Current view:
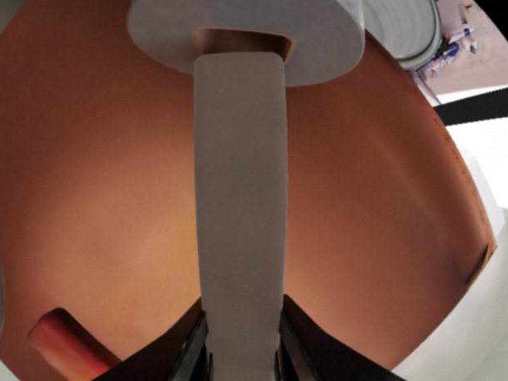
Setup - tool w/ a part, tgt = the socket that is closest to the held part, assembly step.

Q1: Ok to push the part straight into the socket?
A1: Not yet. Tilt the part's rear end 8° left, pivoting on its leading end. Twist it 2° clockwise, as seen from its rear end. Move the part 0.8 mm right and 2.0 mm toward the camera. Then slide it straight in.
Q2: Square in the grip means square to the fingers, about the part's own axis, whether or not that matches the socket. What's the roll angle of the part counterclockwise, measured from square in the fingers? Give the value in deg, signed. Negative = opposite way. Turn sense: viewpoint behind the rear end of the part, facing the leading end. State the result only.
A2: 3
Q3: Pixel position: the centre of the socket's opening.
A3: (243, 47)
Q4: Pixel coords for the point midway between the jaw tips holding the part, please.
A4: (242, 308)
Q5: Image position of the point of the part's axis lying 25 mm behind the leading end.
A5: (240, 130)
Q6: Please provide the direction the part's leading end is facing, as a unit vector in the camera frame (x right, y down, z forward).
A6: [-0.02, -0.99, -0.16]
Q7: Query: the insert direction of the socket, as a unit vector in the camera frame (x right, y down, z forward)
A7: [0.12, -0.98, -0.15]
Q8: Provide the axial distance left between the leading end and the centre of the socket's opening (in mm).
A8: 4.6 mm
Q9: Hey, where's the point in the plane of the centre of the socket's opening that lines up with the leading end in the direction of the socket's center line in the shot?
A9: (240, 49)
